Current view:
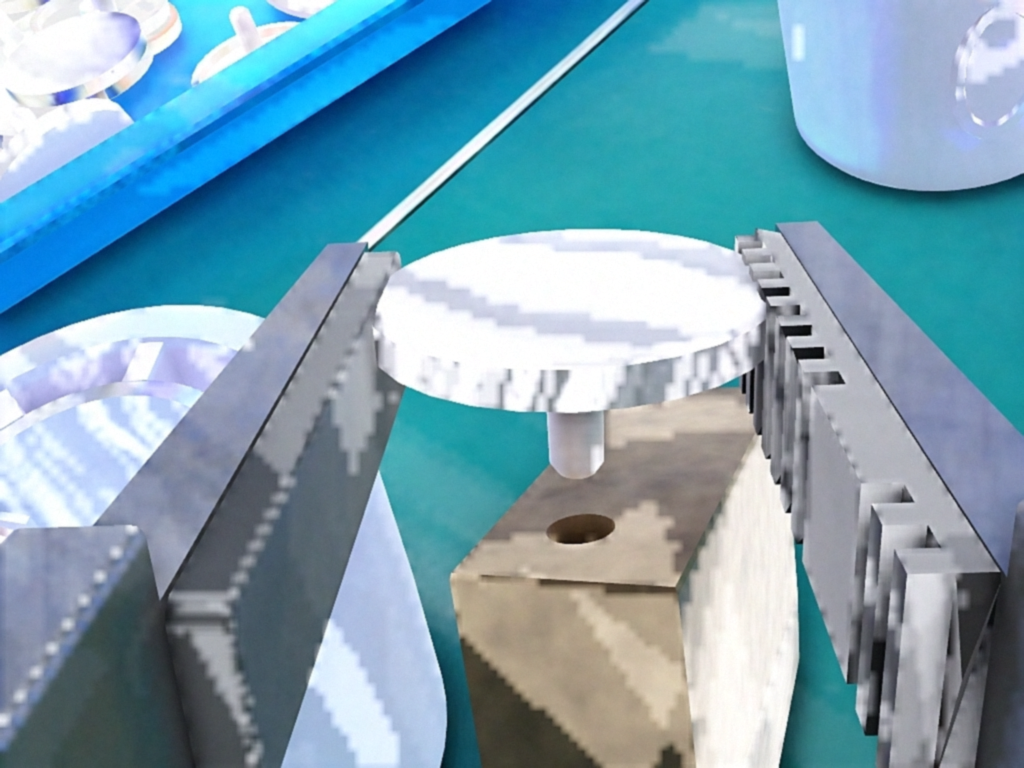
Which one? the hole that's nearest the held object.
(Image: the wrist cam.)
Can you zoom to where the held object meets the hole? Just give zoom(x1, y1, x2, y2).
zoom(310, 100, 780, 570)
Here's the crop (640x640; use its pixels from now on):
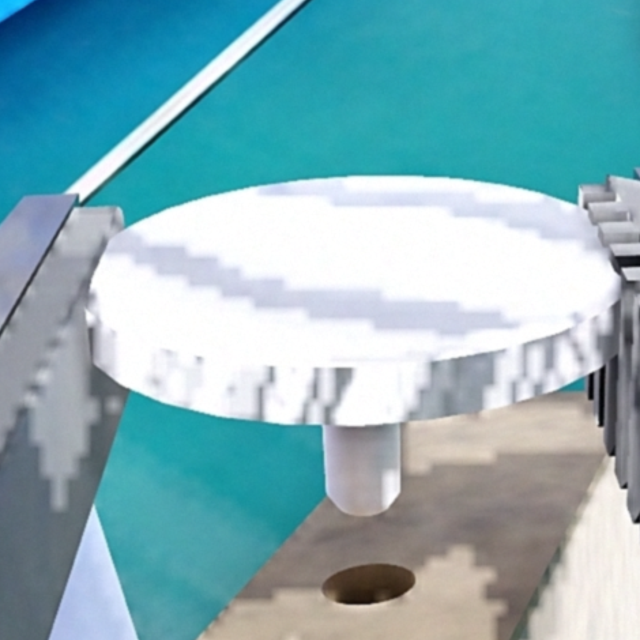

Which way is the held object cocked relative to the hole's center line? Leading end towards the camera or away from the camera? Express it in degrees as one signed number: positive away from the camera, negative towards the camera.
7

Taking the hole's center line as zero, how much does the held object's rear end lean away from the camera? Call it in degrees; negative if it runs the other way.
-7

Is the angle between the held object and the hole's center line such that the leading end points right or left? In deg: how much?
5° left

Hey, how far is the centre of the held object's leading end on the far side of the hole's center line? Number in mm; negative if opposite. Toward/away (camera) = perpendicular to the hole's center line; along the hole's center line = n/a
2

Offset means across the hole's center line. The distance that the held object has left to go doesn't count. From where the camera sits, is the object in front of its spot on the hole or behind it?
behind

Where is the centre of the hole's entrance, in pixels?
[368, 583]

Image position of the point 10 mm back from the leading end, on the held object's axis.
[358, 355]

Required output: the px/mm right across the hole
16.1

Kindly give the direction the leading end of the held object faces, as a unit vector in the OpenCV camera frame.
[0.06, 0.91, 0.40]

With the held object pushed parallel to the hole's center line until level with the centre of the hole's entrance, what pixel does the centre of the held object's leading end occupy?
[372, 570]

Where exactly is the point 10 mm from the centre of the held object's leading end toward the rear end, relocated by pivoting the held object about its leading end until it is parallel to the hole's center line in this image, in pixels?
[343, 350]

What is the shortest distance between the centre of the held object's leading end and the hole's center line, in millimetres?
2
